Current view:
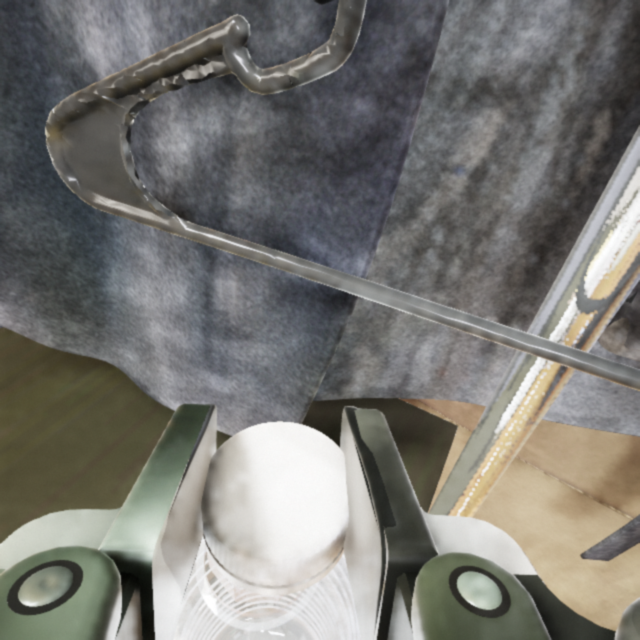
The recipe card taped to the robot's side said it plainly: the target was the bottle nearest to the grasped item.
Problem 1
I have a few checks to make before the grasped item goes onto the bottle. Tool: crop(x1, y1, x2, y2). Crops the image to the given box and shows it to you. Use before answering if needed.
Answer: crop(130, 390, 380, 640)
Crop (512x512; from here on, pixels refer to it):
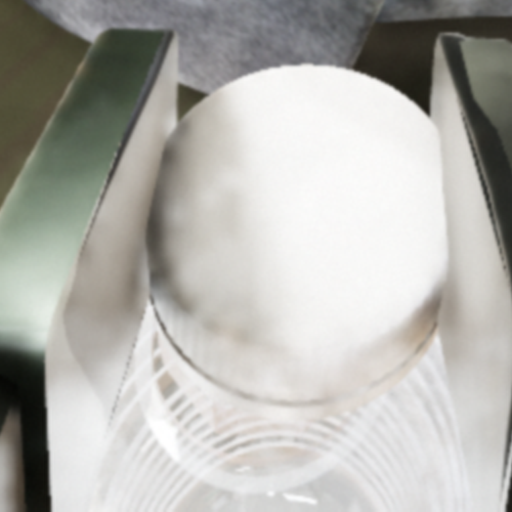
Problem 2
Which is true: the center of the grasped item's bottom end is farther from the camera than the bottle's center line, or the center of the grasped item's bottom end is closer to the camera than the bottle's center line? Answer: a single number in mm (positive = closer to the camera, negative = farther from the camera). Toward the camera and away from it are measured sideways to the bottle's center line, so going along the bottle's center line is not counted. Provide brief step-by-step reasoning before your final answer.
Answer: Bottom at [303, 256], bottle at [267, 292]
Gap along the axis ≈ 12.9 mm
Pushed straight on, it lands at [300, 312]
Its miss has a component of 21.1 px closer to the camera
Scale that way ≈ 9.89 px/mm
Offset = 21.1 / 9.89 = 2.1 mm
=> +2.1
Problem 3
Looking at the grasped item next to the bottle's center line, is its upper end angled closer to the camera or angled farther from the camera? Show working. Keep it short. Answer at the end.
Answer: Bottom at [303, 256]
10 mm back along its center line: [305, 195]
If it were straight, that would be at [305, 204]
The difference has a component of 9.3 px farther from the camera
At about 10.86 px/mm, that's 9.3 / 10.86 = 0.9 mm
Its upper end leans asin(0.9 / 10) = 5° that way, so its bottom points closer to the camera
=> Farther
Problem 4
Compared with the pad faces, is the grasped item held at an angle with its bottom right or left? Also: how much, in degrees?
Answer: Right, 1 degree
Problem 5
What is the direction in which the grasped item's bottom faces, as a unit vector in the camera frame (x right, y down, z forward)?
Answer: [-0.08, 0.80, 0.59]
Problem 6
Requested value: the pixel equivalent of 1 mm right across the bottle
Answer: 9.6
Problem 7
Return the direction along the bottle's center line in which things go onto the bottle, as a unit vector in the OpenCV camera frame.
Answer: [-0.08, 0.75, 0.66]
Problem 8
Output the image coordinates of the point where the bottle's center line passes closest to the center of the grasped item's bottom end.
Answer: [266, 235]
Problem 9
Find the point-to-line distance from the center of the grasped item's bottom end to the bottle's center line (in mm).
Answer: 4.1 mm
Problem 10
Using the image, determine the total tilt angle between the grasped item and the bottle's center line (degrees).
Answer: 5 degrees
